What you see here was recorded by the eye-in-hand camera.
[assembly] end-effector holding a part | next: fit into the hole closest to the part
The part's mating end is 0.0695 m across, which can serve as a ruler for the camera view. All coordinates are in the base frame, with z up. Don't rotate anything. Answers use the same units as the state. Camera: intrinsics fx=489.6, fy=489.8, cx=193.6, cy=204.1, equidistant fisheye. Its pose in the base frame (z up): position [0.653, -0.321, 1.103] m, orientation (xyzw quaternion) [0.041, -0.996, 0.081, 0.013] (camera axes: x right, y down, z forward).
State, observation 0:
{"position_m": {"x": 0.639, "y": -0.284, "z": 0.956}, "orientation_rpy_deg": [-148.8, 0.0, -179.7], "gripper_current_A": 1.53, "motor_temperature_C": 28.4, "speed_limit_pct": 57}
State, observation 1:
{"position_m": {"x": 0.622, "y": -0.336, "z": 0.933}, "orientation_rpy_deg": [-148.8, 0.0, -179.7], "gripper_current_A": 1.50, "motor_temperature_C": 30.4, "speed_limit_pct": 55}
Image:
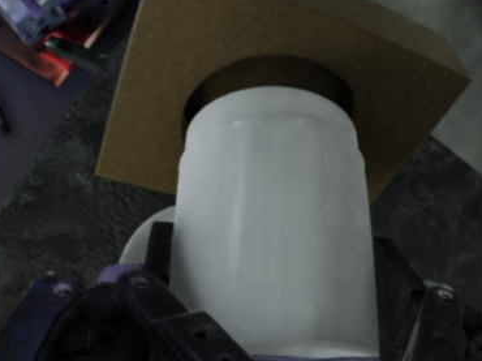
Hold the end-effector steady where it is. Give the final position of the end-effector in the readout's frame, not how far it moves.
{"x": 0.622, "y": -0.336, "z": 0.933}
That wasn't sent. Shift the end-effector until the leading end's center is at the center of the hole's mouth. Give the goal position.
{"x": 0.621, "y": -0.343, "z": 0.924}
